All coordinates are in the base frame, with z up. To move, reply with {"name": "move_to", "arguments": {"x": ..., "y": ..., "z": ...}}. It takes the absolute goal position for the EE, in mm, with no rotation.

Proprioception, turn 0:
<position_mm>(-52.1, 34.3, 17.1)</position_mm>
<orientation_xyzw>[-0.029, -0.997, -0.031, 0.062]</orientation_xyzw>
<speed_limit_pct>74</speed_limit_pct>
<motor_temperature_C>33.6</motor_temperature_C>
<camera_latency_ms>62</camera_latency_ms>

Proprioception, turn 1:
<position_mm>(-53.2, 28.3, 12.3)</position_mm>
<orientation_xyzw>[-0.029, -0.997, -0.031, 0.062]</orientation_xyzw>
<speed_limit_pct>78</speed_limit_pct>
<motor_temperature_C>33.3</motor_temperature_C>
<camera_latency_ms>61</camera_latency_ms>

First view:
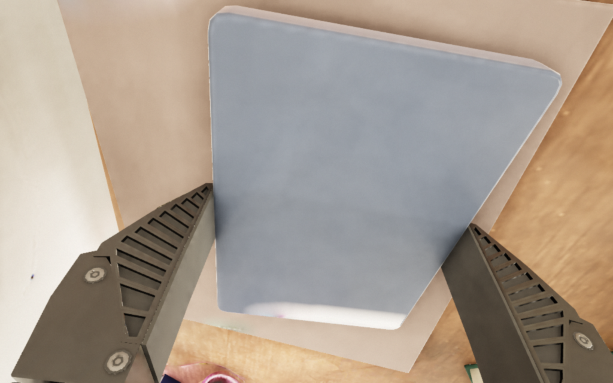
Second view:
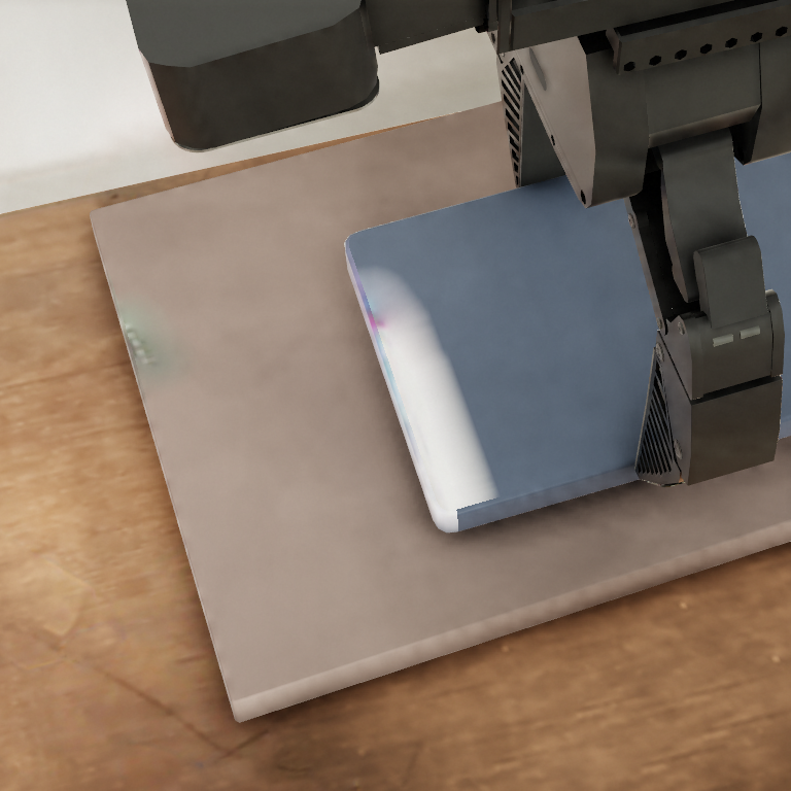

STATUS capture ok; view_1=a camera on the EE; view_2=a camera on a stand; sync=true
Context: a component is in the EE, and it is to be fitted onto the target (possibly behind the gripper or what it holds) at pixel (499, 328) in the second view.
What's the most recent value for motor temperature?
33.3 C
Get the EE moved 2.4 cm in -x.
{"name": "move_to", "arguments": {"x": -77.2, "y": 28.3, "z": 12.3}}
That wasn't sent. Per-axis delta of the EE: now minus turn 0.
(-1.1, -6.0, -4.8)
